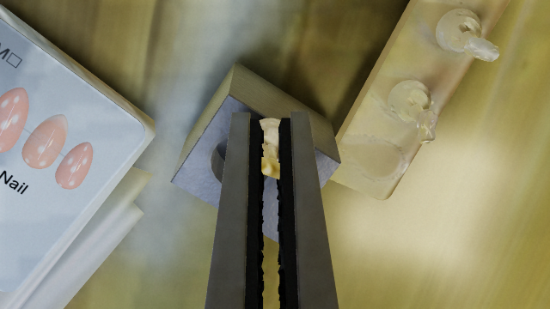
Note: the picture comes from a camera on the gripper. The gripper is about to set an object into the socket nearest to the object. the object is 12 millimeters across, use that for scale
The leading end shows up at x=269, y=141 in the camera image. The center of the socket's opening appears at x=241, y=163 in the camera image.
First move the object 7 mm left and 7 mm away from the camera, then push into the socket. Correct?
No. Swing the object's back end 5.6° away from the camera, pivoting on its leading end. Then make that move, and guide it straight in.

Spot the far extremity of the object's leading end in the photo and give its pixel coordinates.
x=268, y=164

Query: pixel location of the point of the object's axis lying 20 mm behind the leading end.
x=270, y=167

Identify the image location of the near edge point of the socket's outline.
x=243, y=134

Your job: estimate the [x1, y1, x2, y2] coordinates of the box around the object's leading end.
[245, 117, 294, 164]

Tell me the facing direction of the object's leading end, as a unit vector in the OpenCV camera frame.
[-0.01, -0.30, 0.95]

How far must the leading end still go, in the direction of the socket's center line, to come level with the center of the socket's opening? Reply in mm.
1 mm

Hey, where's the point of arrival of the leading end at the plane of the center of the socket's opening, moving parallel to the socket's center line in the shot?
x=269, y=139
